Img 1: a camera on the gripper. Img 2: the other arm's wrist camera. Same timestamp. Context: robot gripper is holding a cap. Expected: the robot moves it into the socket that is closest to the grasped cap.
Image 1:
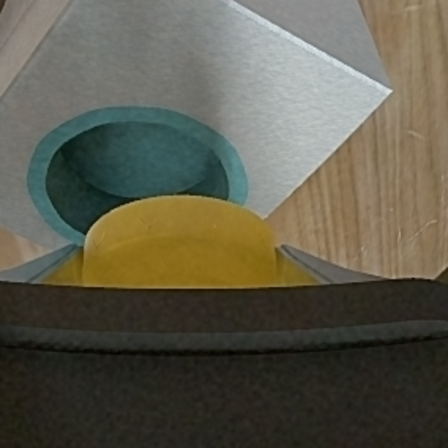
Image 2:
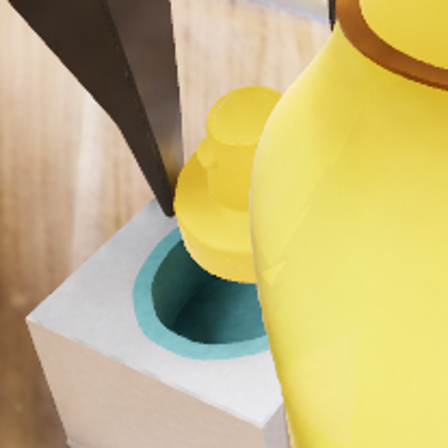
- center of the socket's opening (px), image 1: x=136, y=190
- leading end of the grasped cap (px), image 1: x=180, y=251
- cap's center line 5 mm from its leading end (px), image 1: x=180, y=270
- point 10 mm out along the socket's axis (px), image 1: x=134, y=221
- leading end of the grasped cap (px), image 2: x=271, y=208
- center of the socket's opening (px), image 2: x=241, y=272
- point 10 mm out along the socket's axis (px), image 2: x=234, y=240
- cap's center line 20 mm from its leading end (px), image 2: x=255, y=147
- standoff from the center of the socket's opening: 18.7 mm
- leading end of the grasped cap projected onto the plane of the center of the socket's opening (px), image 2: x=283, y=268
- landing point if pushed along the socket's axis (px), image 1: x=180, y=192

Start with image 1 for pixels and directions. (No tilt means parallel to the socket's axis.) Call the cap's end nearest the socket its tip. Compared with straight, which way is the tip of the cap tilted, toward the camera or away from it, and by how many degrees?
Toward the camera, 7°

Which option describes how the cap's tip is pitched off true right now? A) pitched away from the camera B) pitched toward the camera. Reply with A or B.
B

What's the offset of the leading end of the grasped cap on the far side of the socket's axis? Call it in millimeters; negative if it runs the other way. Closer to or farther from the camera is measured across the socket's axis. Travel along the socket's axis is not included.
0.2

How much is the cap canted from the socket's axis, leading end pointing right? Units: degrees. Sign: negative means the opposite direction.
0
